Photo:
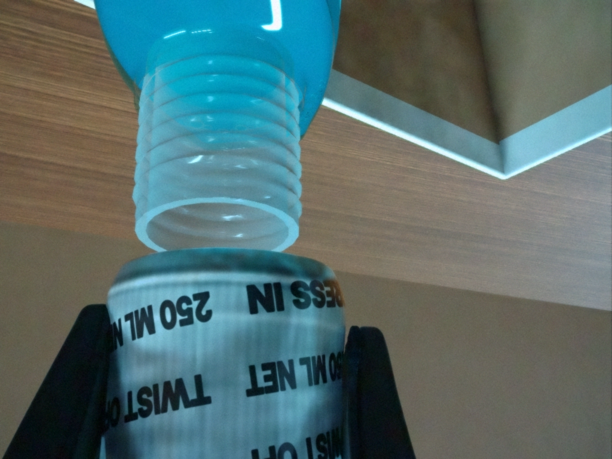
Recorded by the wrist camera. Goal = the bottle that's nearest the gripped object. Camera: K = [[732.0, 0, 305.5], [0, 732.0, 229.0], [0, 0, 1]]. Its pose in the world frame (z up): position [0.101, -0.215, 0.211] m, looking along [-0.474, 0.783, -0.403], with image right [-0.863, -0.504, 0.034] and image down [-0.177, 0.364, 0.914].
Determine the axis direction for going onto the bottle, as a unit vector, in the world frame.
[0.00, 0.00, -1.00]
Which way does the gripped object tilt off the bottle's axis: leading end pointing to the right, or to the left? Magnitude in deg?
1 deg right
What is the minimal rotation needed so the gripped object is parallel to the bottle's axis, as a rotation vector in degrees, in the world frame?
[8, 2, 0]
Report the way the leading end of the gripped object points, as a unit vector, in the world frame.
[0.04, -0.13, -0.99]
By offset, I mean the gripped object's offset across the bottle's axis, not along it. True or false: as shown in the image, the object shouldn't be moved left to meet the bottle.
False
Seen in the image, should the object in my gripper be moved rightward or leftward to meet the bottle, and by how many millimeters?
Leftward, 2 mm
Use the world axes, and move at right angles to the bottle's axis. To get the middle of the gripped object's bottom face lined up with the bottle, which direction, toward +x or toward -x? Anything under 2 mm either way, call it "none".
none
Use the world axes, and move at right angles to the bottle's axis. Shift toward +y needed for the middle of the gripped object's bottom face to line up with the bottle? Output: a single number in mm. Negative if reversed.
0
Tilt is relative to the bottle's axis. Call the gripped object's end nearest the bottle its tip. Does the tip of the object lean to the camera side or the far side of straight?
It leans to the camera side, by 8°.
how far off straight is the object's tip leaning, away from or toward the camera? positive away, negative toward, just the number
-8°
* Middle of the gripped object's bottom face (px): x=228, y=273
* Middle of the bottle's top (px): x=218, y=233
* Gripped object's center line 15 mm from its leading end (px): x=225, y=380
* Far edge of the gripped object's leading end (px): x=227, y=294
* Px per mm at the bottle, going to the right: 6.9
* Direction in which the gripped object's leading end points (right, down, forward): [0.00, -0.96, 0.28]
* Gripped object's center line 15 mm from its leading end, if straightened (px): x=227, y=378
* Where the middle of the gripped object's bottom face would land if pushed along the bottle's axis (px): x=229, y=234
